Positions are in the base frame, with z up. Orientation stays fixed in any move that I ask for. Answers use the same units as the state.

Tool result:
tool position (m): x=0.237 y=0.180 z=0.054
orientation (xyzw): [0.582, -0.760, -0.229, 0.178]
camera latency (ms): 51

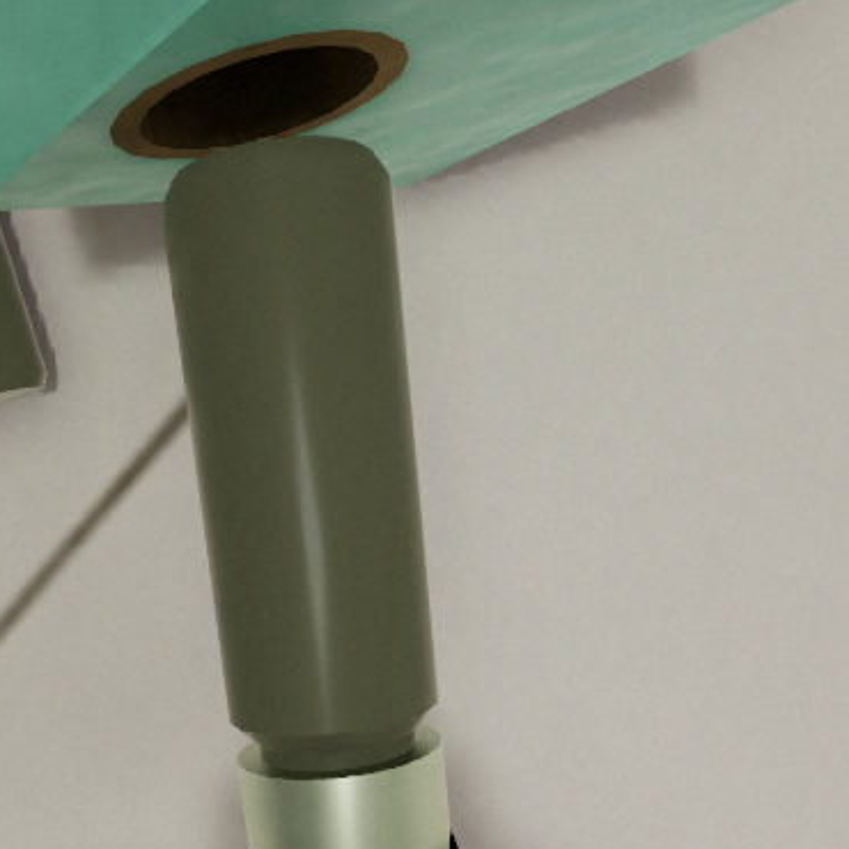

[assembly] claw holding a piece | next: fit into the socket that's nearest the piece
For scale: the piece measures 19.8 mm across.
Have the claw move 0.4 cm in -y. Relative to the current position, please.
x=0.000 y=-0.004 z=0.000
